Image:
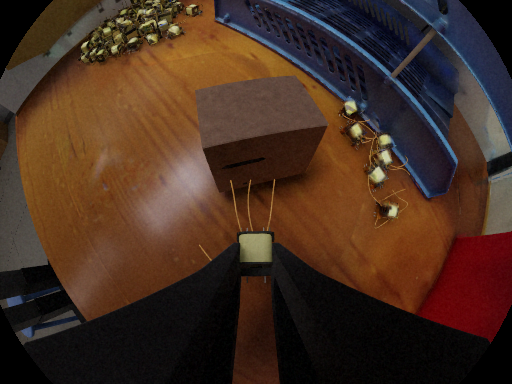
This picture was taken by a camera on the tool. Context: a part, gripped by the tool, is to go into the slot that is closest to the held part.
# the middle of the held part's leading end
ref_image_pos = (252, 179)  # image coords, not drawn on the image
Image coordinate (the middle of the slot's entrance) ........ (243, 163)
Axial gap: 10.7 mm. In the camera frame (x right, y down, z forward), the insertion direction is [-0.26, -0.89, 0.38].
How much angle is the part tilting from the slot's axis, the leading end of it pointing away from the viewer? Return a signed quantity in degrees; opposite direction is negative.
10
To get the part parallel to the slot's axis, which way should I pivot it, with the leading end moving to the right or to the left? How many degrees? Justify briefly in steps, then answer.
Leading end at (252, 179)
30 mm back along its center line: (253, 237)
If it were straight, that would be at (269, 237)
The difference has a component of 15.8 px to the left
At about 2.28 px/mm, that's 15.8 / 2.28 = 6.9 mm
Its rear end leans asin(6.9 / 30) = 13° that way, so its leading end points to the right
So: Left, 13 degrees
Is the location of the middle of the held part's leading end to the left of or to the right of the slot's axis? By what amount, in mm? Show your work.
Leading end at (252, 179), slot at (243, 163)
Gap along the axis ≈ 10.7 mm
Pushed straight in, it lands at (247, 162)
Its miss has a component of 3.7 px to the right
Scale that way ≈ 1.91 px/mm
Offset = 3.7 / 1.91 = 1.9 mm
So: Right, 1.9 mm
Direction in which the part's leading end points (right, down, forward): [-0.01, -0.85, 0.52]
